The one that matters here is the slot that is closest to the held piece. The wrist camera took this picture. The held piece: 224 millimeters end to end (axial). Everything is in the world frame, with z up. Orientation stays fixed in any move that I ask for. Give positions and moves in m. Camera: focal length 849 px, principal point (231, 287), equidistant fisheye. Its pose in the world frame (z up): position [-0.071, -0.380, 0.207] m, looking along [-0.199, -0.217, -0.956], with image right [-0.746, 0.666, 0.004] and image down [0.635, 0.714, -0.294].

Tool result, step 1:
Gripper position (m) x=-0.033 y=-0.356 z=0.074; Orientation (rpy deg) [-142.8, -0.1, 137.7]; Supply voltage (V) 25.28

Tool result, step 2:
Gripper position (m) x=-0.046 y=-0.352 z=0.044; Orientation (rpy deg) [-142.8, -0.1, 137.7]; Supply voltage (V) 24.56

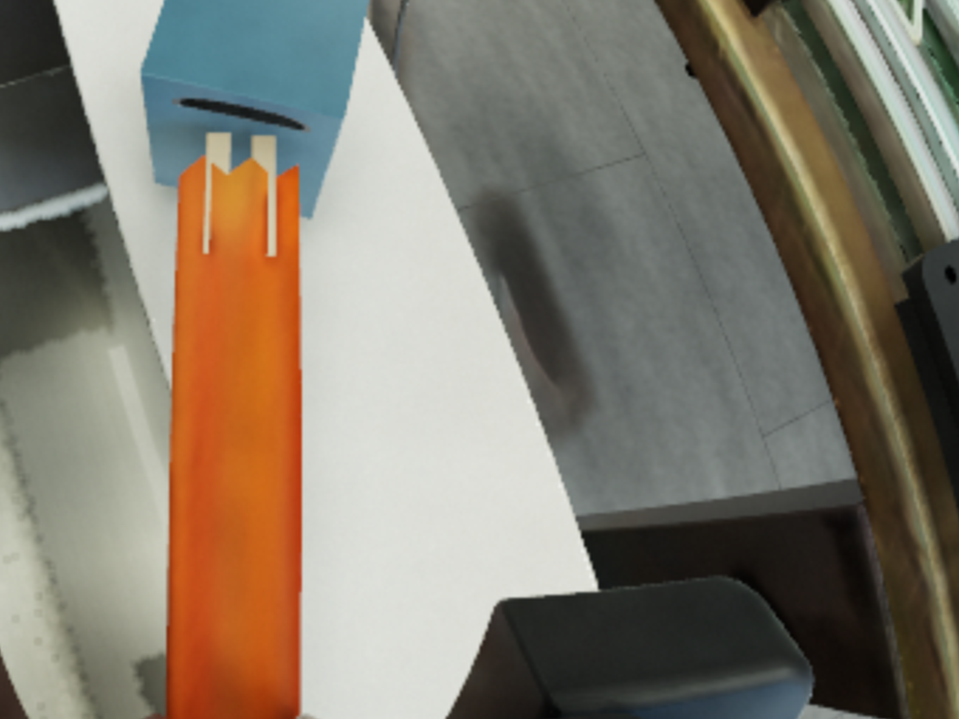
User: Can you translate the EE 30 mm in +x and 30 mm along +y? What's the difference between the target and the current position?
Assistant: x=0.030 y=0.030 z=0.000
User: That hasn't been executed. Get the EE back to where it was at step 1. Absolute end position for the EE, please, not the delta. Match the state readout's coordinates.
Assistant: x=-0.033 y=-0.356 z=0.074
